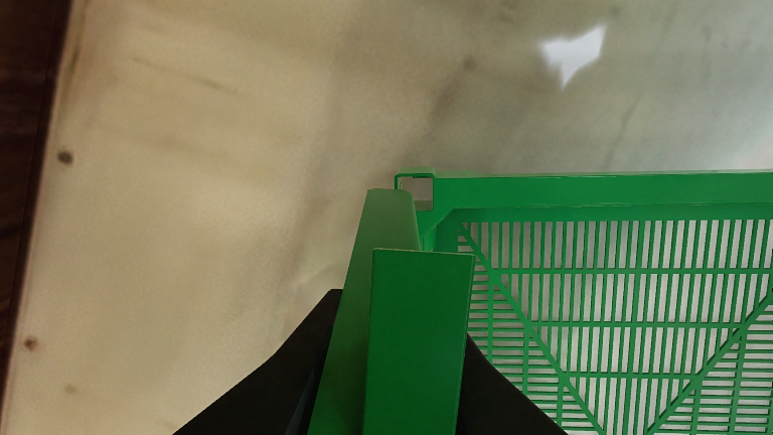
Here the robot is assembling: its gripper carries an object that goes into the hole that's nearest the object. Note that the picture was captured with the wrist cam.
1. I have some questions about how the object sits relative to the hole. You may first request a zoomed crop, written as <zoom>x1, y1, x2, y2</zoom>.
<zoom>300, 110, 460, 270</zoom>
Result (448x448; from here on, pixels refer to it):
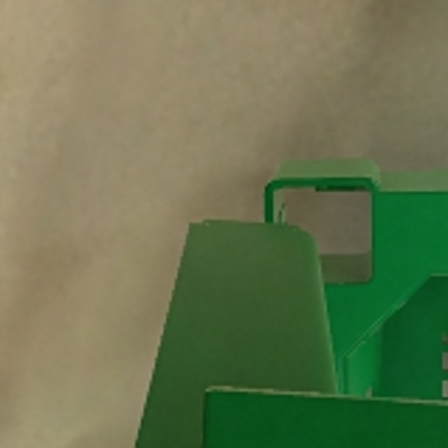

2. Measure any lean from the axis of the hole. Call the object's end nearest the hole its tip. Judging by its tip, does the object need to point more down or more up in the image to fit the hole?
down

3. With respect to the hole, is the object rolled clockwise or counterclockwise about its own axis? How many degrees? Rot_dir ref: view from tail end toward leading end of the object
6° clockwise

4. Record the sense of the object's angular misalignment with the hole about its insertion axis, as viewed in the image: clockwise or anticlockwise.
clockwise

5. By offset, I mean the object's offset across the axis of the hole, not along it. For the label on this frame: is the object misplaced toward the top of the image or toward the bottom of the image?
Bottom

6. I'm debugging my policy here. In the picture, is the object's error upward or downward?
Downward

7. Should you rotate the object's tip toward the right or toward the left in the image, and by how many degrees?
Toward the right, 4°

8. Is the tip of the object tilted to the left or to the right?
The tip is tilted to the left.

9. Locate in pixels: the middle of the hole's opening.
(322, 236)

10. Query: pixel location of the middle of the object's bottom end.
(251, 270)

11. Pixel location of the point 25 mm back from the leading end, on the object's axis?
(249, 314)

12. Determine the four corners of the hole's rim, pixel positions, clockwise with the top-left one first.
(272, 187), (372, 185), (373, 283), (274, 285)

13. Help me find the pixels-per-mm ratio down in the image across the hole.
6.0

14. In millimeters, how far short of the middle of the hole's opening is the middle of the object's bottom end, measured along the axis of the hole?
Unclear when looking along the axis: about 1 to 25 mm. A side view would settle it.

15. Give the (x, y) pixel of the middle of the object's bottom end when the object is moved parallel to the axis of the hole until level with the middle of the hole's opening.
(257, 256)
